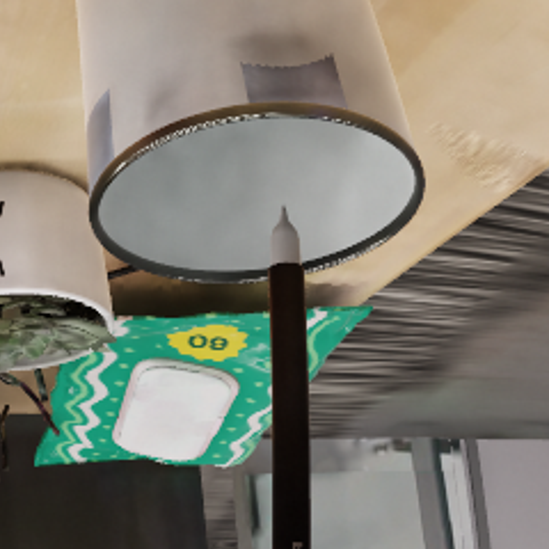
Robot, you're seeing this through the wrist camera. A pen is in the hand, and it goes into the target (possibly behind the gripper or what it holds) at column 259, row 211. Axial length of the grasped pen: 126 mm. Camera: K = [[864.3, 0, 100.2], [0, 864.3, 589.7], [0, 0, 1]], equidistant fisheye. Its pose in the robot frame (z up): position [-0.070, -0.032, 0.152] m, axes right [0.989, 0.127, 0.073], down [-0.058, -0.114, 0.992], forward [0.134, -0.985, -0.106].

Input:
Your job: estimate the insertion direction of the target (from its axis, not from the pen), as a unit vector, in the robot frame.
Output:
[0.00, 0.00, -1.00]
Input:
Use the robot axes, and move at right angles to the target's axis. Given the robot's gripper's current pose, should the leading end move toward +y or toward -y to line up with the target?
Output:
-y
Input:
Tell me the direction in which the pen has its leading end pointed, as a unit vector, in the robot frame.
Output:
[0.09, 0.06, -0.99]
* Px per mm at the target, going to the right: 4.6
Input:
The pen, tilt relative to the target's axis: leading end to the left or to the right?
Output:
Right
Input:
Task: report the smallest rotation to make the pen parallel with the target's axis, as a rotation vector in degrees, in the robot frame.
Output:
[-4, 5, 0]
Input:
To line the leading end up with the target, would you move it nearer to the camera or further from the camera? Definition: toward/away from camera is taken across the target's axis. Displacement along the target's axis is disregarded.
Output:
Further
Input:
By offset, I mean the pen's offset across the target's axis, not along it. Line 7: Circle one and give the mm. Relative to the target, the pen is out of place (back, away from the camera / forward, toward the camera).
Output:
Forward, toward the camera, 7 mm
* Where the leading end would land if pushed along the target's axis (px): (280, 191)
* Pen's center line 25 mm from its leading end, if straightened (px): (301, 312)
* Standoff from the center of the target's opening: 4 mm
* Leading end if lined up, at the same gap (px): (262, 225)
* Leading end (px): (283, 205)
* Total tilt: 6°
